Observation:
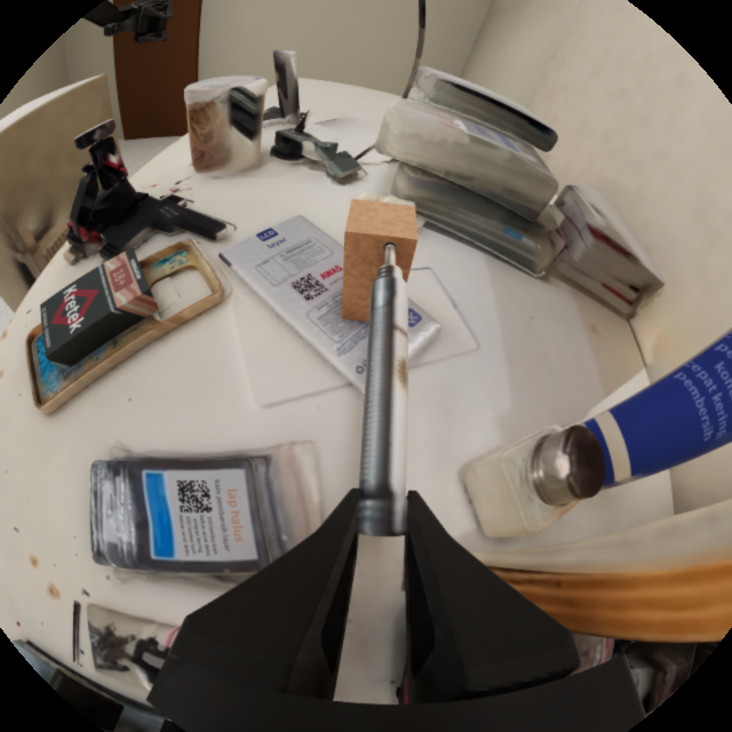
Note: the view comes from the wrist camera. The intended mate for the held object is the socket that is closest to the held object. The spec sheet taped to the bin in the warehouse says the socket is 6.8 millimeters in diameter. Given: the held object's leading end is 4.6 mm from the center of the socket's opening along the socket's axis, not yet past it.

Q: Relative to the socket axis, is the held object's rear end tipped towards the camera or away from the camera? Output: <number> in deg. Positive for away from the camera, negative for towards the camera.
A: 6

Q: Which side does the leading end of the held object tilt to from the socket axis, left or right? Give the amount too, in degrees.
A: 0 degrees

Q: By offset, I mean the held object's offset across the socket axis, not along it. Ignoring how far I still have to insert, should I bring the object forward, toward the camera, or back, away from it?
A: I should bring it back.

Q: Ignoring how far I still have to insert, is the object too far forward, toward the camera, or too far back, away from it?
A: It's too far forward.

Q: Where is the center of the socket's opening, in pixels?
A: (389, 247)

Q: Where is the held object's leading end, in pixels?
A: (390, 247)

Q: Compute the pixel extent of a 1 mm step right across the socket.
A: 1.9

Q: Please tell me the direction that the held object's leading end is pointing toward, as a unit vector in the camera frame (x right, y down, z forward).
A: [0.06, -0.91, 0.40]

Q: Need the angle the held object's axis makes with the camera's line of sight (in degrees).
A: 44 degrees

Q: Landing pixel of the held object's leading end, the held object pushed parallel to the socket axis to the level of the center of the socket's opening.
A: (390, 242)
